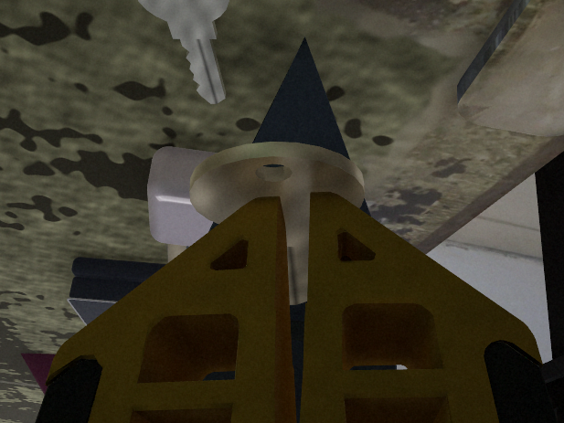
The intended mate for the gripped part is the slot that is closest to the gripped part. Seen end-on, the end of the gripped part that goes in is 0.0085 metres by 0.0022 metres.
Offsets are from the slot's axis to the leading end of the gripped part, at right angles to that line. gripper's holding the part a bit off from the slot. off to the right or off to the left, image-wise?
to the left
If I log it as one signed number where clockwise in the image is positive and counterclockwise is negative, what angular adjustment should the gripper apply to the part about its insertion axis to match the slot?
3°
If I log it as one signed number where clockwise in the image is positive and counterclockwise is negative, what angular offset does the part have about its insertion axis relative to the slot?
-3°
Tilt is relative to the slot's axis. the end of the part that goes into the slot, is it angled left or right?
right
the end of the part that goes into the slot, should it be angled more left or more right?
left
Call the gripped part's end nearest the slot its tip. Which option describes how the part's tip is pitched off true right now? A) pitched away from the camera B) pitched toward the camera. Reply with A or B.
A
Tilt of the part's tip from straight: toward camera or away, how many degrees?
Away, 3°
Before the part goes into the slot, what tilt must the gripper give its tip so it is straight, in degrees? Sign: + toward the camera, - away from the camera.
+3°
